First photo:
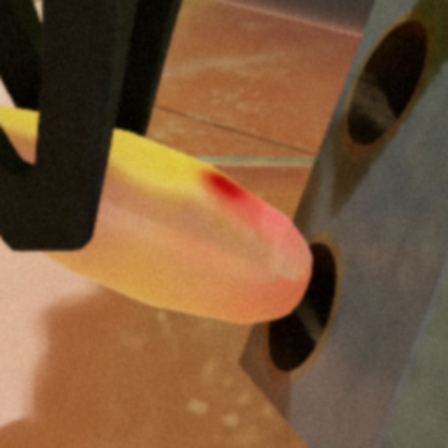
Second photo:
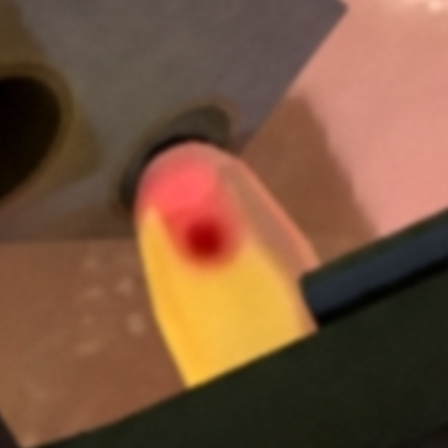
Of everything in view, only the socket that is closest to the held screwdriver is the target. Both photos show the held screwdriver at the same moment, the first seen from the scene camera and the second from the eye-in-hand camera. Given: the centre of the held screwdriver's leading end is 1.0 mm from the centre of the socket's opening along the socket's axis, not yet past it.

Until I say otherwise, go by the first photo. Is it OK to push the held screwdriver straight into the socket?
No. Tilt the held screwdriver's tail end 4° down in the image and 17° closer to the camera, pivoting on its leading end. Shift the held screwdriver 3.6 mm down in the image and 2.4 mm farther from the camera. Then guide it straight in.
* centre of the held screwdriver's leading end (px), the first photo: (306, 287)
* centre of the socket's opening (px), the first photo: (300, 305)
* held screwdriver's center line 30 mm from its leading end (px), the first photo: (154, 224)
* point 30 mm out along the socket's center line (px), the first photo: (150, 254)
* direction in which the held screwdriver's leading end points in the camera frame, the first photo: [0.92, 0.38, -0.06]
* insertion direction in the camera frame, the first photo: [0.91, 0.34, 0.23]
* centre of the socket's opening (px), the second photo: (175, 161)
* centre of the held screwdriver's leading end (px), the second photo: (172, 155)
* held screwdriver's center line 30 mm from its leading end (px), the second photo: (246, 309)
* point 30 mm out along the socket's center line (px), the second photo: (286, 278)
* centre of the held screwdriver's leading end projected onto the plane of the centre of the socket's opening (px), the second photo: (168, 151)
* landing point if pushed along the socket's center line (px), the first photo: (311, 289)

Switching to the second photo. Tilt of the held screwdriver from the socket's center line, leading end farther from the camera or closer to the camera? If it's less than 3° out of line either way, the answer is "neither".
closer

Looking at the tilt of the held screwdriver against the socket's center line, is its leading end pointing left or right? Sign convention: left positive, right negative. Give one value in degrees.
-16
